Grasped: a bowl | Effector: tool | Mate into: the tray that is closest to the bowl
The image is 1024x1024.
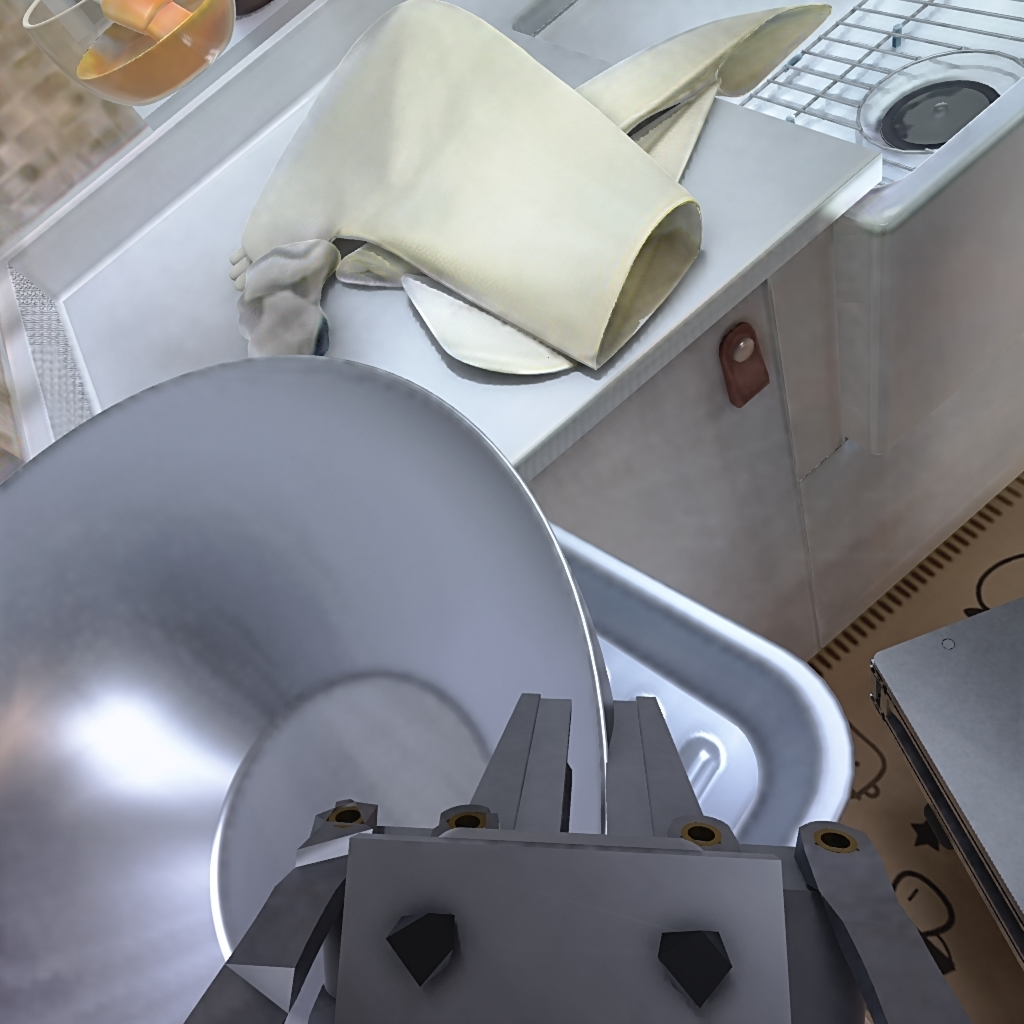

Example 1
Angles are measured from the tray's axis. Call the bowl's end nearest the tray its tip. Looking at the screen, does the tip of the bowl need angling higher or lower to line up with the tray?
Lower
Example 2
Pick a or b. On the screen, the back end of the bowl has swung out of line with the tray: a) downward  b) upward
a
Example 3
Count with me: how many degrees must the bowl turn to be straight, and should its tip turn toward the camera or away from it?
2 degrees, toward the camera.
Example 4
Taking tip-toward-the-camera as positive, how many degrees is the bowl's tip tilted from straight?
-2 degrees
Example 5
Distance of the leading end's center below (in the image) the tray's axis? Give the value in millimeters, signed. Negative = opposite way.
21.8
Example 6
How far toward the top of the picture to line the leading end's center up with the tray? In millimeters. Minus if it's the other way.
21.8
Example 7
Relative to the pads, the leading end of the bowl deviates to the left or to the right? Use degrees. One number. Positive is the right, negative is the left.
16
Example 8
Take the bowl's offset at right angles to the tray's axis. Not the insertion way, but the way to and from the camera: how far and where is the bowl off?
25.8 mm too close to the camera
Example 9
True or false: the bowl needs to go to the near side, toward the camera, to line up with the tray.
False
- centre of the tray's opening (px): (338, 770)
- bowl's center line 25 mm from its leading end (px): (317, 828)
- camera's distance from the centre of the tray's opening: 35.2 cm
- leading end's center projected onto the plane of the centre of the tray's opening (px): (366, 837)
